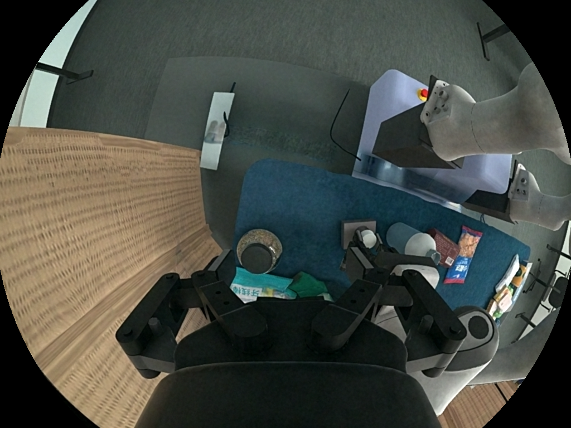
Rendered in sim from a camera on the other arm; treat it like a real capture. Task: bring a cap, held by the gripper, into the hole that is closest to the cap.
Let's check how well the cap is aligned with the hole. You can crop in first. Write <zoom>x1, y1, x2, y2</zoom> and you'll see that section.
<zoom>330, 190, 430, 290</zoom>
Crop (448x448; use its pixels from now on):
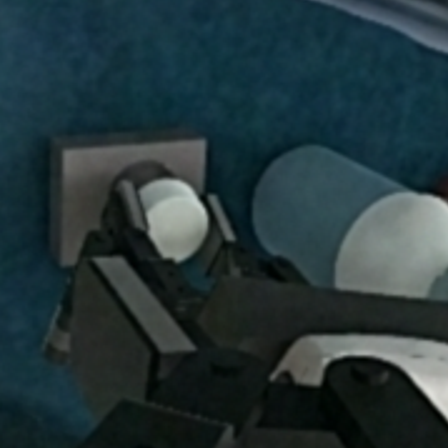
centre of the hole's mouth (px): (143, 198)
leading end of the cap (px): (161, 213)
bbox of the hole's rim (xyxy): [106, 159, 179, 236]
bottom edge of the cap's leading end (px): (154, 245)
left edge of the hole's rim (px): (106, 199)
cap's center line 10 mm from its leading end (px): (167, 224)
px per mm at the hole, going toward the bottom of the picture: 2.0
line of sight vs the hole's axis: 27.2°
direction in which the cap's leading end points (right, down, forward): [0.08, -0.40, 0.91]
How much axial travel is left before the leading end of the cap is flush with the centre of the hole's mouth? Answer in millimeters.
Hard to tell from this far: about 0 to 27 mm. A closer look would settle it.
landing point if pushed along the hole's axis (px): (147, 200)
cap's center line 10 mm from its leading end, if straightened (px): (168, 220)
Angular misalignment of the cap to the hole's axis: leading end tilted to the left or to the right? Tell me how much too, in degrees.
3.0° right
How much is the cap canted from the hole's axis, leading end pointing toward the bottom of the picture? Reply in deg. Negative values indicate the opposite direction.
-11.5
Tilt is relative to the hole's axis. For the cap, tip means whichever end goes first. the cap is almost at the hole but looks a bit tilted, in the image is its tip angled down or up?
its tip is angled up.
